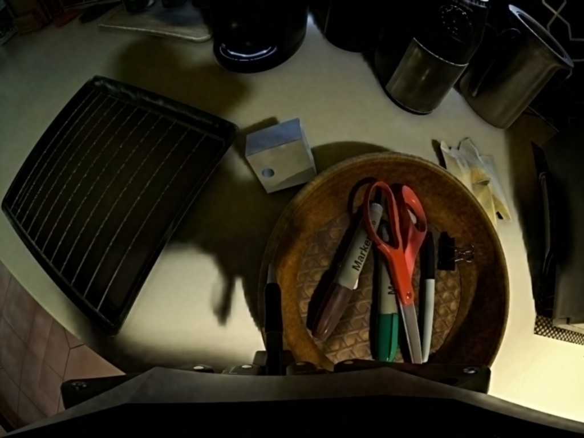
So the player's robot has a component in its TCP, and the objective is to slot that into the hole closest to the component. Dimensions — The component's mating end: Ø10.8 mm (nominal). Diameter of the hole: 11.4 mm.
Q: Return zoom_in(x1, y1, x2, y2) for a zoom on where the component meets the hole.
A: zoom_in(180, 120, 390, 330)
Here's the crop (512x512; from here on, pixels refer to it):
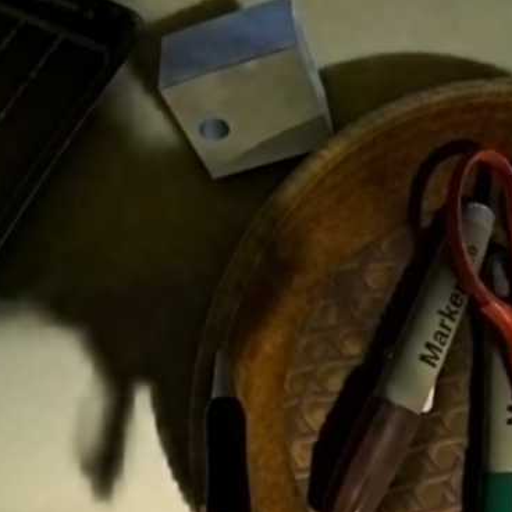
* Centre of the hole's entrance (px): (214, 129)
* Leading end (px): (223, 351)
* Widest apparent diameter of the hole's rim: 30 px
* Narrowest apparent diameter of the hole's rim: 22 px
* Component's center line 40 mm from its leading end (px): (227, 489)
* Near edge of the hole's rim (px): (214, 118)
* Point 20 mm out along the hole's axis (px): (215, 168)
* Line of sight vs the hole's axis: 43°
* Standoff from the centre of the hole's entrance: 95.2 mm
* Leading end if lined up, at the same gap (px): (222, 362)
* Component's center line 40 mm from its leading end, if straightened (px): (230, 492)
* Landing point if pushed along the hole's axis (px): (215, 115)
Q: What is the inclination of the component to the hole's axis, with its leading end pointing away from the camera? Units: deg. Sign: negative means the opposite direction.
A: 4
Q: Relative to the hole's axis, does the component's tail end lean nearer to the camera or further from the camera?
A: Nearer
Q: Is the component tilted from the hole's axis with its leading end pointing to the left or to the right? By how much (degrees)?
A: Right, 1°
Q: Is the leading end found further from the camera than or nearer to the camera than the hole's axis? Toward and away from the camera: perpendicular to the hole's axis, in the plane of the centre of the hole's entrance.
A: Nearer
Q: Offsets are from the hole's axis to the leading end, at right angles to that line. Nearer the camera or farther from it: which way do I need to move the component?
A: Farther from it.
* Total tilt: 4°
